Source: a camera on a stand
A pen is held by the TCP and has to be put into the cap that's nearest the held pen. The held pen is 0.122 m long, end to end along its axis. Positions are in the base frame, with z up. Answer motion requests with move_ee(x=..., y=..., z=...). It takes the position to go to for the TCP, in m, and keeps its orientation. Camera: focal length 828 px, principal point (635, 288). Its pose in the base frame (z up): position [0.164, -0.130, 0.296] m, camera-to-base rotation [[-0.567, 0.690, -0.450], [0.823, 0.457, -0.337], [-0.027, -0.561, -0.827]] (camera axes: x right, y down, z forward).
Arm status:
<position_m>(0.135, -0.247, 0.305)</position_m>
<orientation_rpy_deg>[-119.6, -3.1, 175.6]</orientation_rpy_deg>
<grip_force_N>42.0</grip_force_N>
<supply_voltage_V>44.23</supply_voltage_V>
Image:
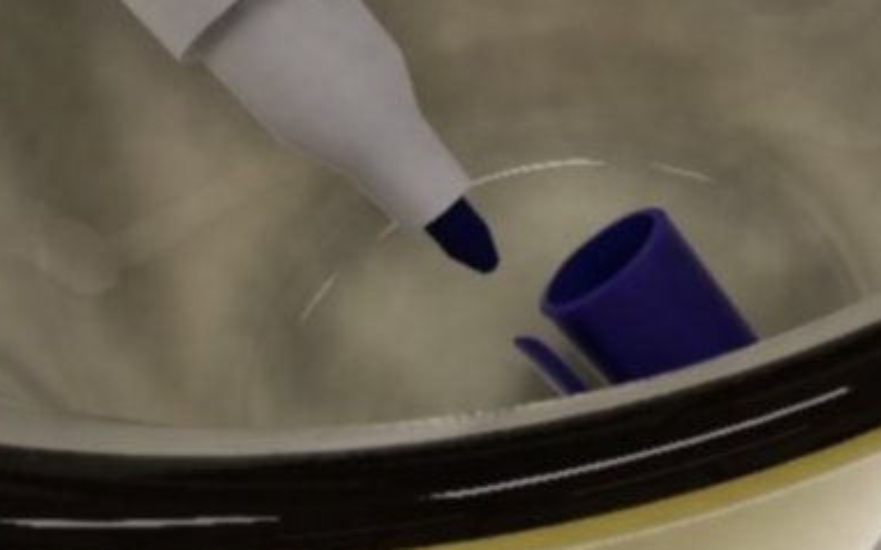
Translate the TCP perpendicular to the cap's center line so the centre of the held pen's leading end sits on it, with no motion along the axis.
move_ee(x=0.126, y=-0.247, z=0.305)
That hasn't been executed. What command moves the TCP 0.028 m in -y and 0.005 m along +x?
move_ee(x=0.140, y=-0.275, z=0.305)
